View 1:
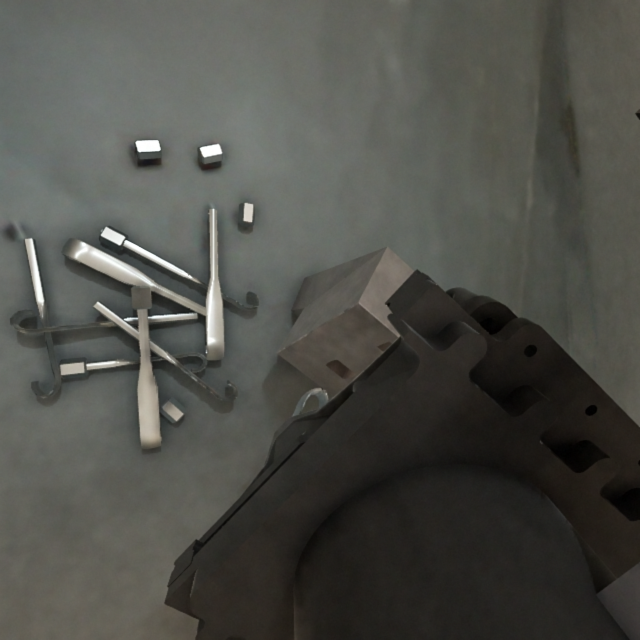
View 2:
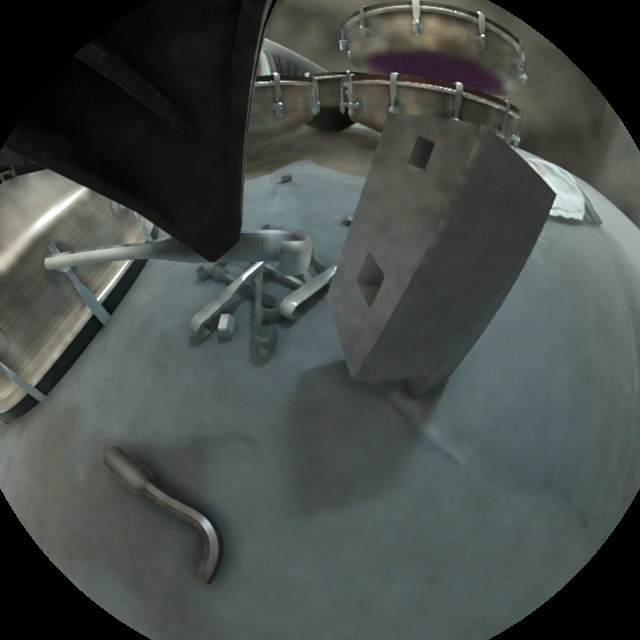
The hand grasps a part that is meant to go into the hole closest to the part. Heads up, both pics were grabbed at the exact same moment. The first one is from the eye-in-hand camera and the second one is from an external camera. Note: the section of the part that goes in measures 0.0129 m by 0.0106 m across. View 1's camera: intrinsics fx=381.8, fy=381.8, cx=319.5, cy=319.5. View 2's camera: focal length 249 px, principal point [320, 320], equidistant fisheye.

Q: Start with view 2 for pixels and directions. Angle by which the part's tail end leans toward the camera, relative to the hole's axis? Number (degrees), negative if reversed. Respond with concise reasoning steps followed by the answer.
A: Leading end at [310, 253]
50 mm back along its center line: [147, 255]
If it were straight, that would be at [147, 244]
The difference has a component of 0.3 px away from the camera
At about 1.22 px/mm, that's 0.3 / 1.22 = 0.2 mm
Its tail end leans asin(0.2 / 50) = 0° that way
So: 0
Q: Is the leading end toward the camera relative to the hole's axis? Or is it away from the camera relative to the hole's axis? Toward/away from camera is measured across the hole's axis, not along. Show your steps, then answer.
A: View 2: leading end at [310, 253], hole at [369, 279]
View 1: leading end at [320, 390], hole at [340, 369]
Let g be the gap along the axis, d the offset away from view 2's camera, and s the offset downward in view 2
s ≈ -5.6 mm
In view 2 it looks 18.6 mm out along the axis: 0.88 g + 0.47 d + 0.02 s = 18.6
In view 1 it looks -4.5 mm across the axis (right is positive): -0.99 d + 0.13 s = -4.5
Solving: g = 19.2 mm, d = 3.8 mm
So: away
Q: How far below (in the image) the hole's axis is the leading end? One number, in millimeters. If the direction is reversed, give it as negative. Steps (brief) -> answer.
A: Leading end at [310, 253], hole at [369, 279]
Gap along the axis ≈ 19.1 mm
Pushed straight in, it lands at [366, 261]
Its miss has a component of 17.1 px up in the image
Scale that way ≈ 3.07 px/mm
Offset = 17.1 / 3.07 = 5.6 mm
So: -5.6
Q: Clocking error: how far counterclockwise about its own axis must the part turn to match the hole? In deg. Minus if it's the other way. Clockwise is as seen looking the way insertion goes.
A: -9
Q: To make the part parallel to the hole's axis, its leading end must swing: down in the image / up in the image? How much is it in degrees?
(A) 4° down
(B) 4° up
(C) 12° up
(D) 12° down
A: A
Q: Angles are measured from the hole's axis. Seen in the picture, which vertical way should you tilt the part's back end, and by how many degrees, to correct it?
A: Up, 4°
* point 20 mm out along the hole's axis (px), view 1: [325, 399]
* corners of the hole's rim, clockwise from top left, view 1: [324, 364], [336, 358], [357, 375], [344, 379]
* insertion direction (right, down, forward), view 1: [0.42, -0.72, 0.55]
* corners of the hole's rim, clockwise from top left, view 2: [368, 250], [385, 276], [369, 309], [356, 281]
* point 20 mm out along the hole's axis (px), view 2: [308, 272]
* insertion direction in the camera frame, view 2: [0.95, 0.04, 0.30]
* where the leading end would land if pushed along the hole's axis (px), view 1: [334, 361]
